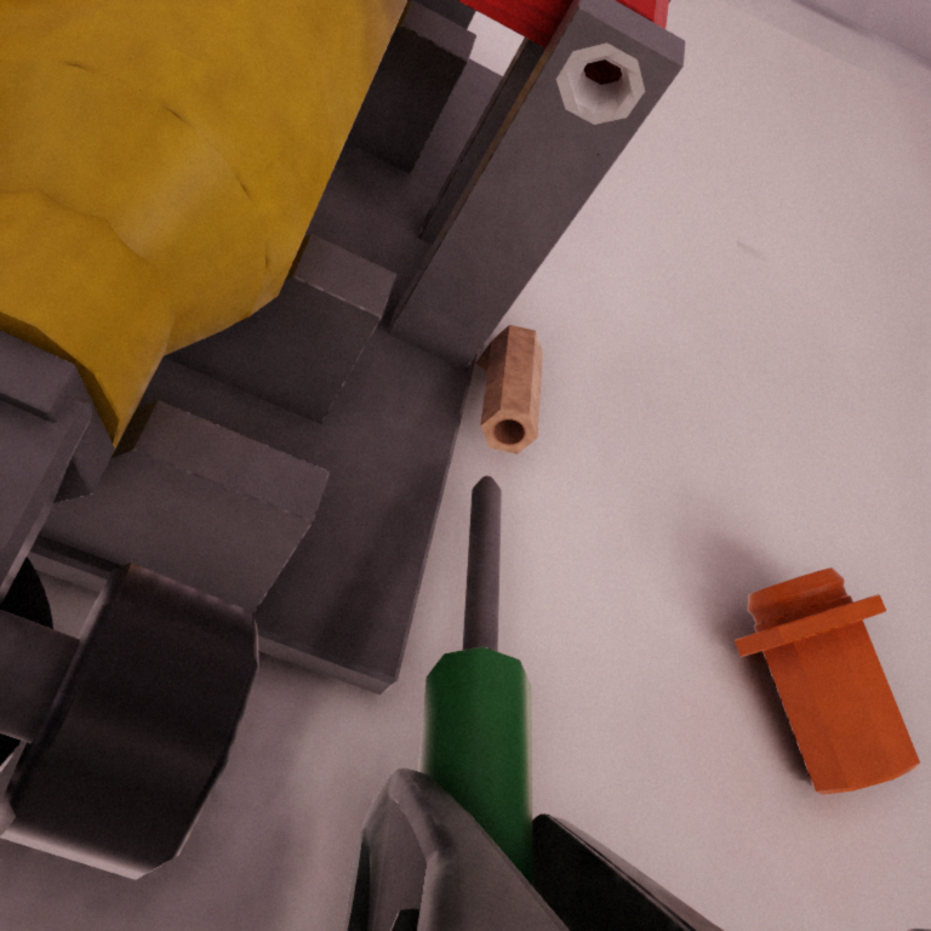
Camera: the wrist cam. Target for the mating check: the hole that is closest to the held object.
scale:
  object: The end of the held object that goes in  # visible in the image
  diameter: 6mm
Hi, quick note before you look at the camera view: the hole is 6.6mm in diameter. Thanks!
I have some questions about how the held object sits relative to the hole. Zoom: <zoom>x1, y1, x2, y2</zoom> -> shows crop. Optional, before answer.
<zoom>320, 380, 540, 600</zoom>
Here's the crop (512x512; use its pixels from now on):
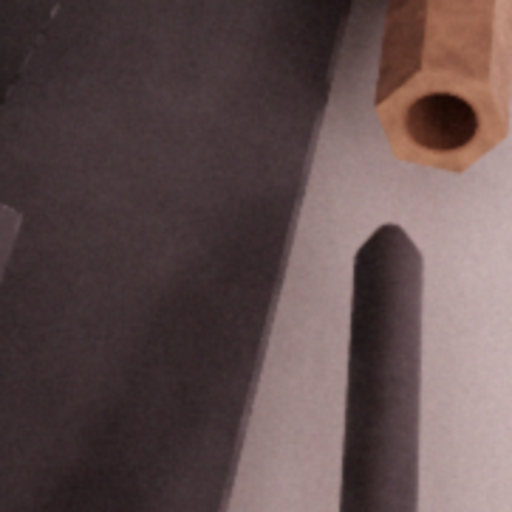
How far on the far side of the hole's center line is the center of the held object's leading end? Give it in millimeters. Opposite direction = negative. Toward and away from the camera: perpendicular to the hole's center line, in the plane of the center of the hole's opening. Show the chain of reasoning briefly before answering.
Leading end at x=390, y=232, hole at x=441, y=122
Gap along the axis ≈ 13.8 mm
Pushed straight in, it lands at x=401, y=136
Its miss has a component of 18.1 px to the far side
Scale that way ≈ 8.64 px/mm
Offset = 18.1 / 8.64 = 2.1 mm
Final answer: 2.1
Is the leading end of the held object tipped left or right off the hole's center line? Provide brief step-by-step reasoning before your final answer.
Leading end at x=390, y=232
30 mm back along its center line: x=379, y=486
If it were straight, that would be at x=361, y=481
The difference has a component of 18.6 px right
At about 12.99 px/mm, that's 18.6 / 12.99 = 1.4 mm
Its tail end leans asin(1.4 / 30) = 3° that way, so its leading end points left
Final answer: Left
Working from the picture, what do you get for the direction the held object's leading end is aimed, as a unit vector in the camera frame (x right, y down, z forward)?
[0.04, -0.64, 0.76]
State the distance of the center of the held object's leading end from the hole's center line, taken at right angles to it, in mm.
4.1
